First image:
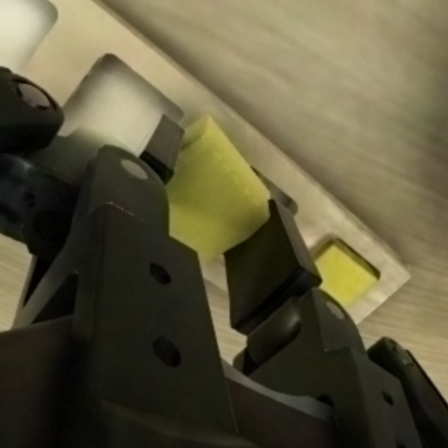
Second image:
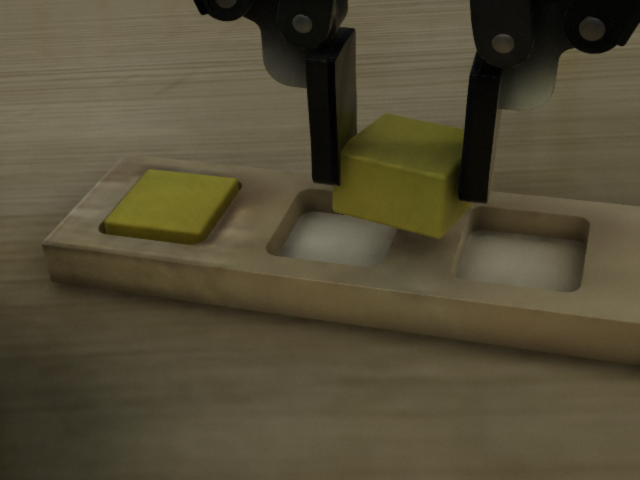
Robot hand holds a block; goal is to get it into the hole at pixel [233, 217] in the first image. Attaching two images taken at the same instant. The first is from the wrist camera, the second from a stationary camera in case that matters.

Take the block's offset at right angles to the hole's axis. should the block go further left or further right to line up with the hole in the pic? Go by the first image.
further right
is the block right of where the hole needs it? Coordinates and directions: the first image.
no
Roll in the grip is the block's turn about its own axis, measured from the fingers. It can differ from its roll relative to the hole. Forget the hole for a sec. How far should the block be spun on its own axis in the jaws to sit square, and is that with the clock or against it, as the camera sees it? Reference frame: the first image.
14 degrees against the clock
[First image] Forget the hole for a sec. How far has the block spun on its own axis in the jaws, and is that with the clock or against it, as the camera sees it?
14 degrees with the clock
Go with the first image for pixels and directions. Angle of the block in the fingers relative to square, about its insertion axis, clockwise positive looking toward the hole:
+14°
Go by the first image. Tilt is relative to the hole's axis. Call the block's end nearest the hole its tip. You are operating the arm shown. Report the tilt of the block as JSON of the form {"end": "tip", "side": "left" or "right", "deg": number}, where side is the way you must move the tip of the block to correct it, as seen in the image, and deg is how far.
{"end": "tip", "side": "left", "deg": 6}
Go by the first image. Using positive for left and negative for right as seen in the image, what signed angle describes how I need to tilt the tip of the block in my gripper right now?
6°
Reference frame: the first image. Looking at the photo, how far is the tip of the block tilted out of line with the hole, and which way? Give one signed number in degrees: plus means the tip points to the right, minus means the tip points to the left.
6°
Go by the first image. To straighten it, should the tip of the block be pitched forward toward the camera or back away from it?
The tip should be pitched back away from the camera.
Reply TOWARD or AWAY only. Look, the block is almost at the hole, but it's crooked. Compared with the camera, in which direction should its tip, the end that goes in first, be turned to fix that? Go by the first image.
AWAY
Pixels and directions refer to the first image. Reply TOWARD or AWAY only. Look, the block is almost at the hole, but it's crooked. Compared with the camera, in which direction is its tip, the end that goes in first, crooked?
TOWARD
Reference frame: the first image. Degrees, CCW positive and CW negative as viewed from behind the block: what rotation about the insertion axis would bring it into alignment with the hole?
12°
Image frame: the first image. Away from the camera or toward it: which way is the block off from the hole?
toward
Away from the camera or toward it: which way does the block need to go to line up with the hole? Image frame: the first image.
away
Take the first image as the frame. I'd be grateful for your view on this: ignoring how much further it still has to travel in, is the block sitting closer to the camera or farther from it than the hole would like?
closer
